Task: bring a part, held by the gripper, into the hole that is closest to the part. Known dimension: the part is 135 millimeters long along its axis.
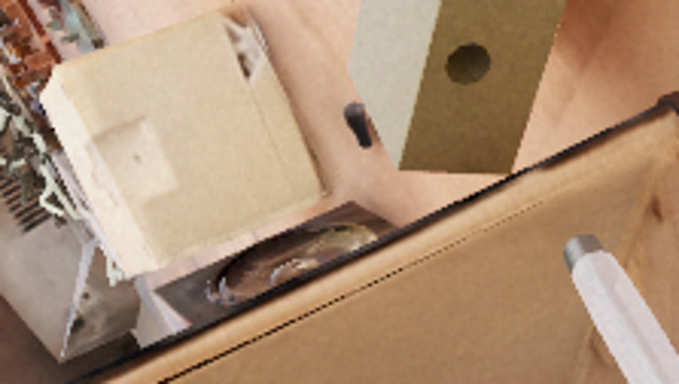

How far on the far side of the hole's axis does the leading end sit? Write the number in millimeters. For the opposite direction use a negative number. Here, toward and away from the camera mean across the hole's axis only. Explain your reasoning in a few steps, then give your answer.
Leading end at (581, 249), hole at (468, 64)
Gap along the axis ≈ 70.6 mm
Pushed straight in, it lands at (472, 66)
Its miss has a component of 3.5 px to the far side
Scale that way ≈ 3.47 px/mm
Offset = 3.5 / 3.47 = 1.0 mm
Answer: 1.0
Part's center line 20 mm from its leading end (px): (616, 307)
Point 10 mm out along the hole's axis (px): (482, 87)
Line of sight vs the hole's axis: 37 deg
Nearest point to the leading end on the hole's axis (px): (577, 248)
